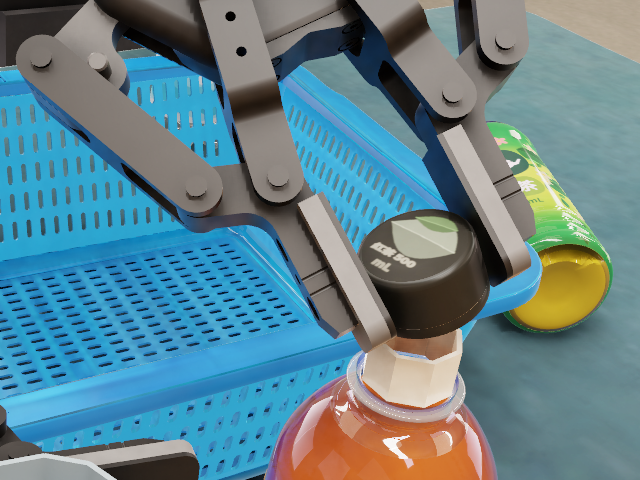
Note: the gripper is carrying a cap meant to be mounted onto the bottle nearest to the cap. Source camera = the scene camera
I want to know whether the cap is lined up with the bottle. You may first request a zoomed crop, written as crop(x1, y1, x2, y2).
crop(280, 170, 500, 390)
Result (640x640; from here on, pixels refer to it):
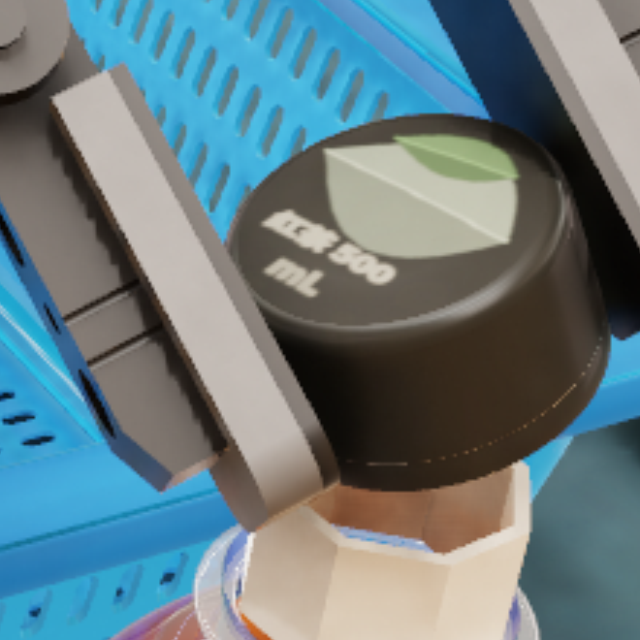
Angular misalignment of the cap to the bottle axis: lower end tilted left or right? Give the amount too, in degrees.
22° right
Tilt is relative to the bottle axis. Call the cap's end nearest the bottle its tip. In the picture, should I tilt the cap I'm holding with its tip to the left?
Yes
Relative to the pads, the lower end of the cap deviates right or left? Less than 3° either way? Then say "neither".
neither
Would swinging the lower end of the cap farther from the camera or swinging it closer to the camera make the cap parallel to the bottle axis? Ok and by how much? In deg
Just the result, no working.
12° closer
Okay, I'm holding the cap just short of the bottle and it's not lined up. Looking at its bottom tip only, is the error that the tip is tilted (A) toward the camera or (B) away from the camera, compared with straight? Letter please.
B
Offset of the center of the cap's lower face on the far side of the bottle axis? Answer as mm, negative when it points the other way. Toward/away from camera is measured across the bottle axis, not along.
-2.1
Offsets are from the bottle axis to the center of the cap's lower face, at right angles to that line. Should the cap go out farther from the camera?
Yes
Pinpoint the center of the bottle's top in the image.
[400, 476]
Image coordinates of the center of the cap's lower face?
[434, 368]
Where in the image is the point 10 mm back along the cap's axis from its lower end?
[409, 281]
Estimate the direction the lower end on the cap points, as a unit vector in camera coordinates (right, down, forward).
[0.27, 0.76, 0.59]
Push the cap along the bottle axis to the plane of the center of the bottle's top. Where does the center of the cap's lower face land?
[405, 491]
